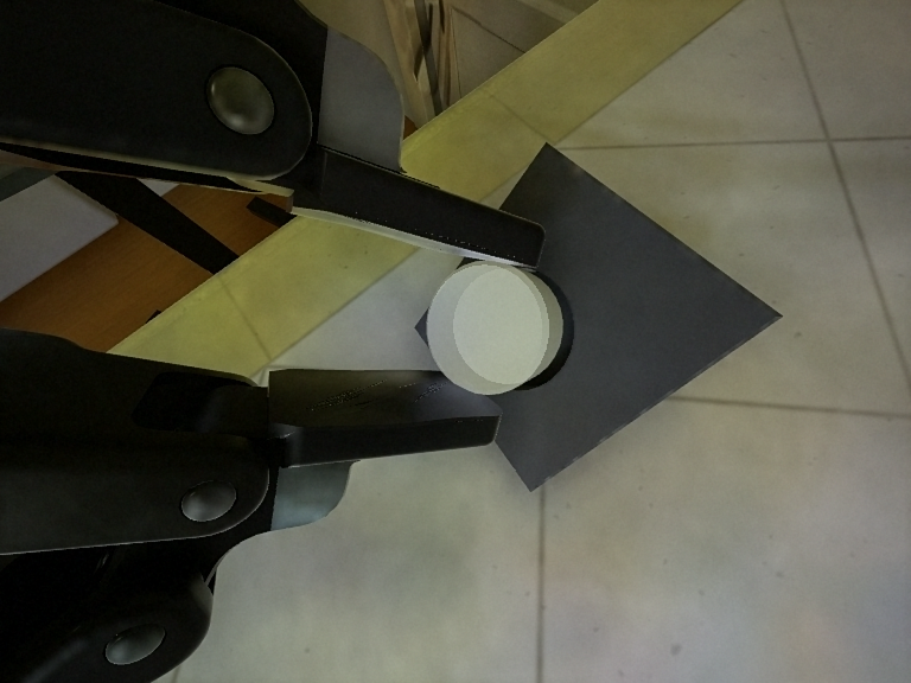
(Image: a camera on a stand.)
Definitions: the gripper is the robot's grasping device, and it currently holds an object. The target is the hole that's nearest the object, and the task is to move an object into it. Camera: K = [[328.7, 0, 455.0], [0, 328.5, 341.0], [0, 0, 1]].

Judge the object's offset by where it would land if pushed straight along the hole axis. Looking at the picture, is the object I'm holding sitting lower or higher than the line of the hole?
higher
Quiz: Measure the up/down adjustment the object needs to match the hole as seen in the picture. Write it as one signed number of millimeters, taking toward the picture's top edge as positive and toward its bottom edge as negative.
-0.7 mm
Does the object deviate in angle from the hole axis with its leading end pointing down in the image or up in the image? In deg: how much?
up, 2°
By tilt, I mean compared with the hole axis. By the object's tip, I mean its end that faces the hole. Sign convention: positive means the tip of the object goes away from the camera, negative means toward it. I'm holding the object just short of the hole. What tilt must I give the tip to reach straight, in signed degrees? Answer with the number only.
-9
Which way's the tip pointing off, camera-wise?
Away from the camera.
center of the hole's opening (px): [512, 329]
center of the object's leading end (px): [503, 326]
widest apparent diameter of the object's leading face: 116 px
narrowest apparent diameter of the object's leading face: 109 px
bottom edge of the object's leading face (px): [504, 384]
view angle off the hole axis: 28°
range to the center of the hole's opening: 8.2 cm
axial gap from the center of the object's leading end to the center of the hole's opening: 5.0 mm
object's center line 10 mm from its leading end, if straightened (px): [479, 326]
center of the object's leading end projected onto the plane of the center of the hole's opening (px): [513, 326]
